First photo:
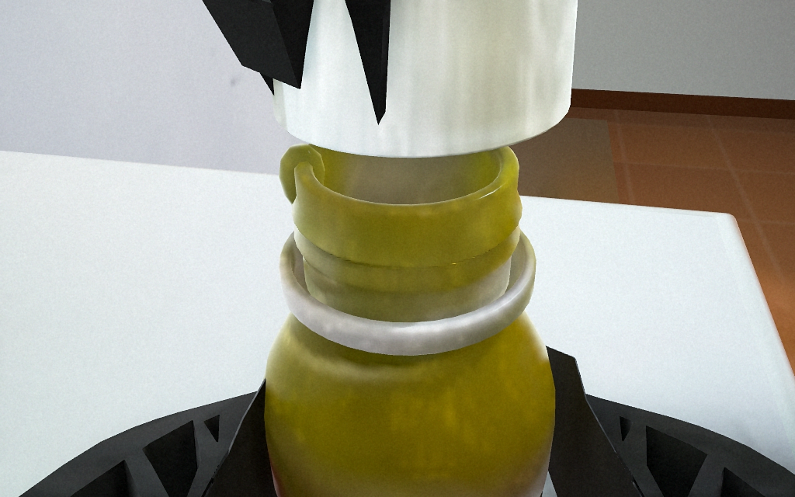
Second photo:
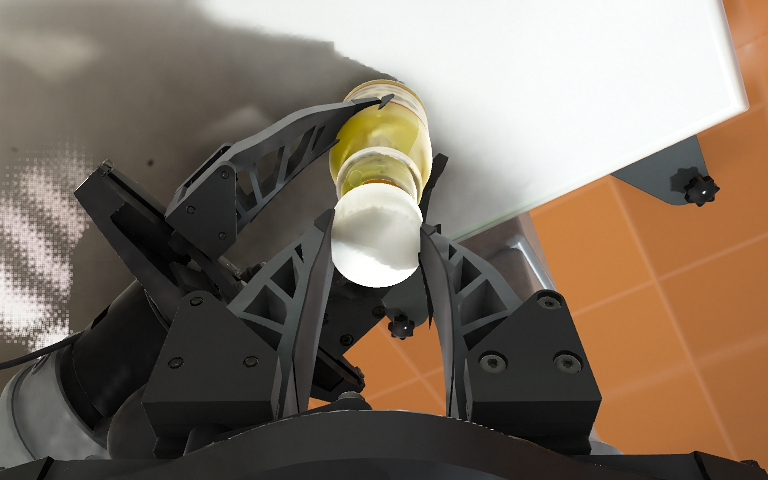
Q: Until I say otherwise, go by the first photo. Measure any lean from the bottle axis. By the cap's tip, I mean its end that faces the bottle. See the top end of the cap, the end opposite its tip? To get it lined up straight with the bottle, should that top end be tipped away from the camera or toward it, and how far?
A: Toward the camera, 3 degrees.
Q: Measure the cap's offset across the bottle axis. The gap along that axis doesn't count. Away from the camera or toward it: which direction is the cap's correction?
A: Away from the camera.
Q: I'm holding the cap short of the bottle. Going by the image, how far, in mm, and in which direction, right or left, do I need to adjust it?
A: 3 mm, left
